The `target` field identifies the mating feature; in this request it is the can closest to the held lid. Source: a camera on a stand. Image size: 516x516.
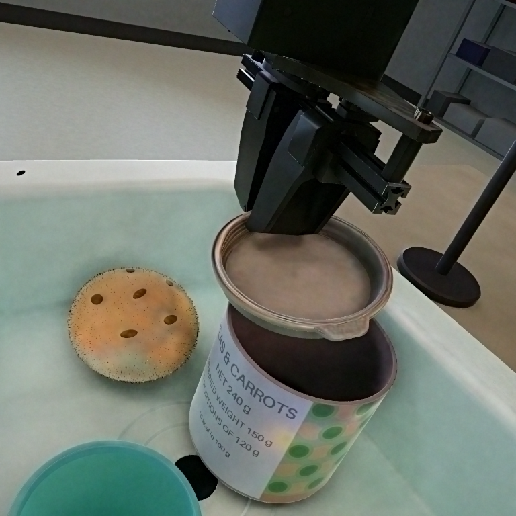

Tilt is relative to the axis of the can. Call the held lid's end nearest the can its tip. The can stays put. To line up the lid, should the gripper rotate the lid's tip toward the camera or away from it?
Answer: Rotate the tip 9° toward the camera.
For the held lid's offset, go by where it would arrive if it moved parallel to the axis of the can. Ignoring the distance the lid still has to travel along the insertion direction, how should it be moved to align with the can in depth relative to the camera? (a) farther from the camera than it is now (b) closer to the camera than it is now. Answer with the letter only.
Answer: b
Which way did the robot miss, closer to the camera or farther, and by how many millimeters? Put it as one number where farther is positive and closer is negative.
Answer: +13.7 mm
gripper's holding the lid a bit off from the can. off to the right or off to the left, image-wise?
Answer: to the left
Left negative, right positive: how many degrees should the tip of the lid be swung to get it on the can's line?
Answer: -8°
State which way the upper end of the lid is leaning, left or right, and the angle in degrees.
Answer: Left, 8 degrees
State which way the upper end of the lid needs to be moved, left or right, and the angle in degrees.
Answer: Right, 8 degrees
